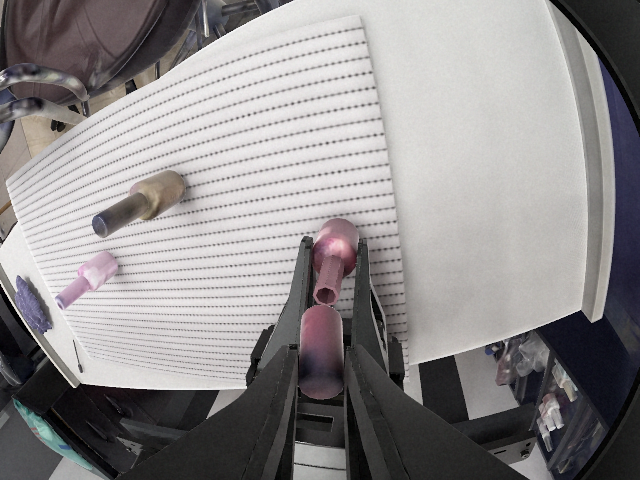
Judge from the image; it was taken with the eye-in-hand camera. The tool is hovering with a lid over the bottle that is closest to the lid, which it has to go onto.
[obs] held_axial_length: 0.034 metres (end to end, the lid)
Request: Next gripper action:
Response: Tilt the lid's rear end 7.6 degrees left and 3.0 degrees to the far side, pivoting on its leading end. Move the lid 5 mm to the far side. Then push it straight on.
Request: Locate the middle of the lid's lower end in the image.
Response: [321, 320]
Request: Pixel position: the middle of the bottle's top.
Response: [326, 296]
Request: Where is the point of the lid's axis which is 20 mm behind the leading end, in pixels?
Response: [321, 356]
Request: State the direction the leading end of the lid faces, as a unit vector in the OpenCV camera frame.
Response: [0.01, -0.39, 0.92]
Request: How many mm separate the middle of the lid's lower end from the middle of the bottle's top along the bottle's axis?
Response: 24 mm
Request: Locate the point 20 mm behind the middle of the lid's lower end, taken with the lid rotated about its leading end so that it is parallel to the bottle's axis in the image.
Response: [313, 357]
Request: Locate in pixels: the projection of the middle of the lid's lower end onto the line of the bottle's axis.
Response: [318, 329]
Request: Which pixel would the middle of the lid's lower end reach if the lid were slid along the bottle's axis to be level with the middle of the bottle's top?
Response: [328, 287]
